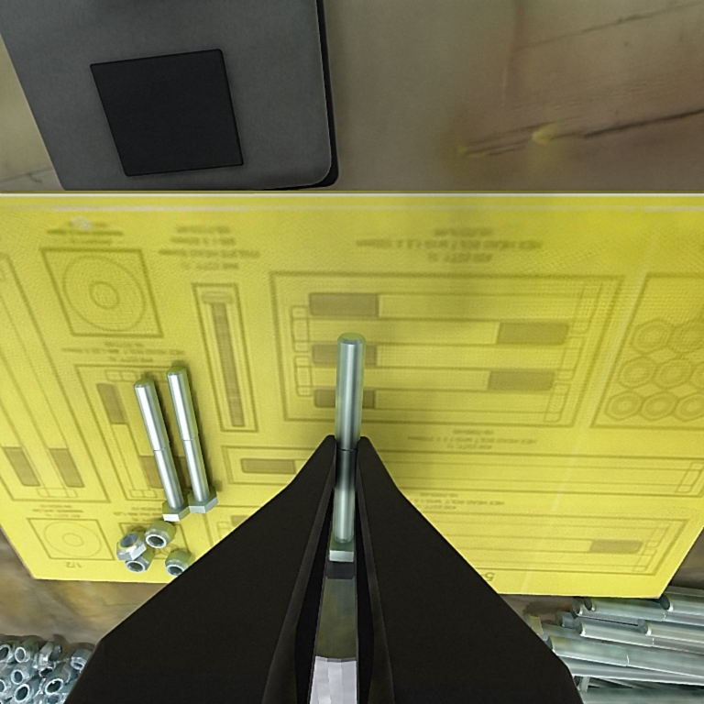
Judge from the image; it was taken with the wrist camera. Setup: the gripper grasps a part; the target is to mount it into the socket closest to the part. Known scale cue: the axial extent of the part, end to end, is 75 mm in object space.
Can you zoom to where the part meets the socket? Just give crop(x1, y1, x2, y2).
crop(220, 420, 430, 630)
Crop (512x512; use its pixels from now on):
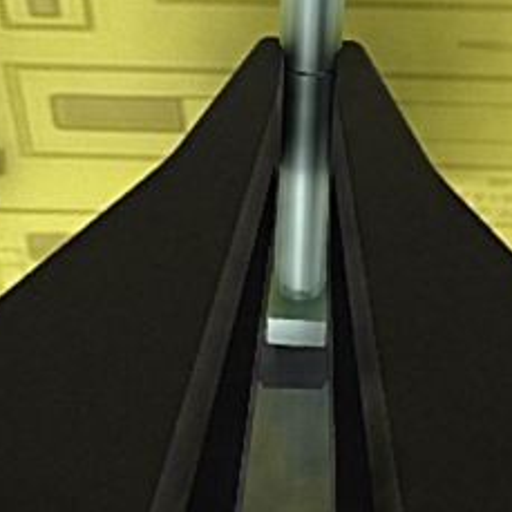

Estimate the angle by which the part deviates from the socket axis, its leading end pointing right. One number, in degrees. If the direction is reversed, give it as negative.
-3

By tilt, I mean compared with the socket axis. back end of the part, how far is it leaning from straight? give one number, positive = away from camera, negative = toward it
+5°
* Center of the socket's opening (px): (295, 339)
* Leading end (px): (298, 306)
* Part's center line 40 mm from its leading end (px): (309, 68)
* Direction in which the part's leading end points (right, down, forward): [-0.04, 0.93, 0.37]
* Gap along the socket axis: 6.6 mm
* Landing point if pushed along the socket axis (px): (299, 337)
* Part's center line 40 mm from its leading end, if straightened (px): (290, 85)
